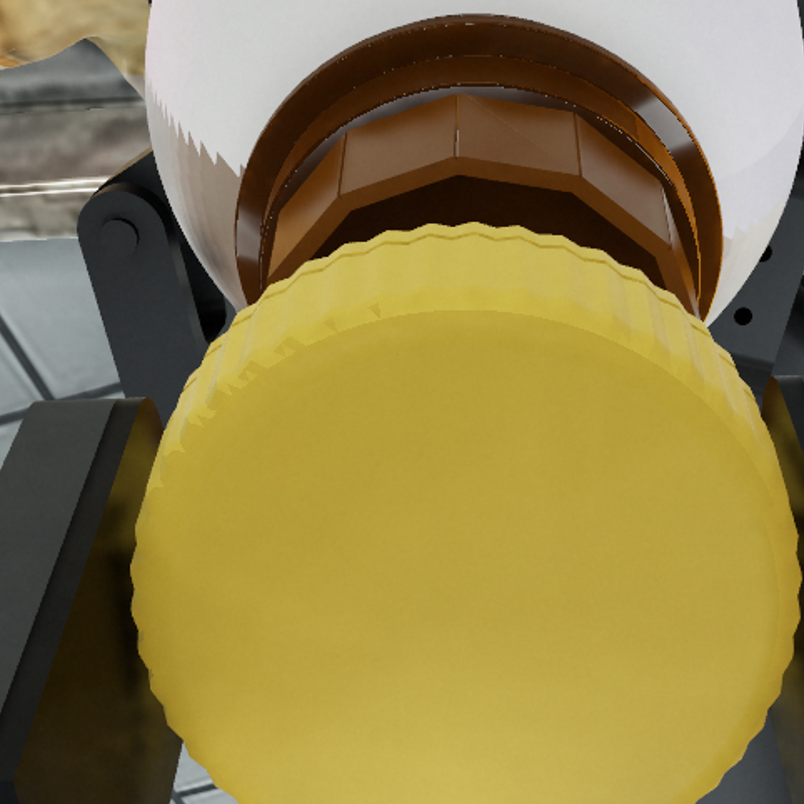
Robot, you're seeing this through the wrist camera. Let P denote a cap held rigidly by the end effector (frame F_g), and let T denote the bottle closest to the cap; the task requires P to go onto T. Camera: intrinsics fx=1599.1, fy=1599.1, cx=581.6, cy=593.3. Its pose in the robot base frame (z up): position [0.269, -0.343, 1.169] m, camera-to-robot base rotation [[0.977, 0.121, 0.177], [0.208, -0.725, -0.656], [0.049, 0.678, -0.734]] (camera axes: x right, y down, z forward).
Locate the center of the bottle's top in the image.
[481, 361]
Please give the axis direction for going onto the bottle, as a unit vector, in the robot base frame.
[0.00, 0.00, -1.00]
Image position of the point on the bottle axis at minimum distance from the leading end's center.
[482, 564]
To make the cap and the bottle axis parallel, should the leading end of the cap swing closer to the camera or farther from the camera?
closer
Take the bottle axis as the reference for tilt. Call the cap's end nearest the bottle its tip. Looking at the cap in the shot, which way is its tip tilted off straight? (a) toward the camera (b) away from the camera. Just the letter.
b
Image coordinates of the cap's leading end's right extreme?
[776, 527]
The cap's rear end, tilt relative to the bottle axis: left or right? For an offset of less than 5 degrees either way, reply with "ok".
ok
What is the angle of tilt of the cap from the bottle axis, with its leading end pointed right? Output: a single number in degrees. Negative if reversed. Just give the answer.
0
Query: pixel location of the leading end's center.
[471, 526]
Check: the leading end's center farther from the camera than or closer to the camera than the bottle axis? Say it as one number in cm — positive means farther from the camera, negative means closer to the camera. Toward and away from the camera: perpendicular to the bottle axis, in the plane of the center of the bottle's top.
-0.32
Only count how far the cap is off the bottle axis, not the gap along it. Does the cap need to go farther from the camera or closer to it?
Farther from the camera, by 3.2 mm.
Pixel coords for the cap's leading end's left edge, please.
[159, 526]
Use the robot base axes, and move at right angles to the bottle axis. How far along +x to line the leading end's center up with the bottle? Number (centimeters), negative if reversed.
0.12
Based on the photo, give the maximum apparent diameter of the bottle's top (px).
443 px
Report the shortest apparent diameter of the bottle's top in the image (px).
367 px
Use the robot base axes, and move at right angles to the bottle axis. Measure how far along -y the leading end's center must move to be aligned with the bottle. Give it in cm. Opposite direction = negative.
0.30
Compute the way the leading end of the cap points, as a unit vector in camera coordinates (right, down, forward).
[-0.06, -0.45, 0.89]
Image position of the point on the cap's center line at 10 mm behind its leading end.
[470, 597]
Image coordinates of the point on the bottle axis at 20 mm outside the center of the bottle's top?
[482, 531]
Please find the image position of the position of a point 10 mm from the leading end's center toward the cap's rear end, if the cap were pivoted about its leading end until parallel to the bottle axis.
[471, 634]
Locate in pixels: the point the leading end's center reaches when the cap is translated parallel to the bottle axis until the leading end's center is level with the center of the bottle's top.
[472, 326]
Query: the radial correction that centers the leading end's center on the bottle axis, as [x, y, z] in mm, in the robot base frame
[1.2, -3.0, 0.0]
